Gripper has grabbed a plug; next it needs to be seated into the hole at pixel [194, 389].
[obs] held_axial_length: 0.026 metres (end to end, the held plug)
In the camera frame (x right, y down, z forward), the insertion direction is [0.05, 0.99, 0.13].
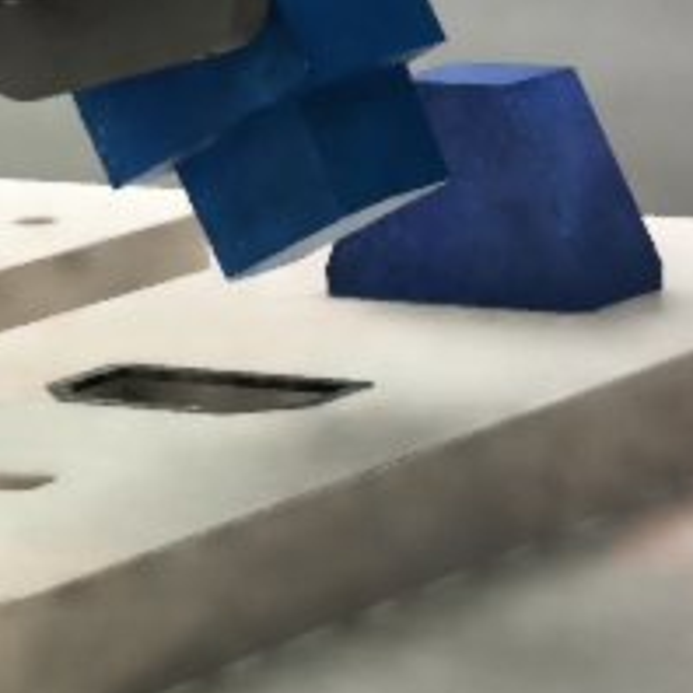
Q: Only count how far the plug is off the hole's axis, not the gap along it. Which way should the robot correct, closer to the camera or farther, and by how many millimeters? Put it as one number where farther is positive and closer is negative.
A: +9 mm

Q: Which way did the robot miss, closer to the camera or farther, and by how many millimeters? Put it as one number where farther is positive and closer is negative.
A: -9 mm

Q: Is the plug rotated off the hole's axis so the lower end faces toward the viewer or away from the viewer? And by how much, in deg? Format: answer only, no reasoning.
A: toward, 15°

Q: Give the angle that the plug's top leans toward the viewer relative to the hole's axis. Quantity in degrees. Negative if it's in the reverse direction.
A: -15

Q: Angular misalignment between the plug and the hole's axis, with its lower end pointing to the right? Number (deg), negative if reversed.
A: 20

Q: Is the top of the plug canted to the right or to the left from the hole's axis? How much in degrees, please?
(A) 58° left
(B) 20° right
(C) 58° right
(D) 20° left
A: D
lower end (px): [329, 237]
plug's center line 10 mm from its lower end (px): [267, 94]
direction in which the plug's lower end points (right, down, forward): [0.39, 0.91, -0.13]

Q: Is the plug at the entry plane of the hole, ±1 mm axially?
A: no
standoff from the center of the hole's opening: 11 mm
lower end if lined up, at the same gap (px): [185, 220]
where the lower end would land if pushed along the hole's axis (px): [337, 411]
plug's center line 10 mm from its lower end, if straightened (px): [321, 82]
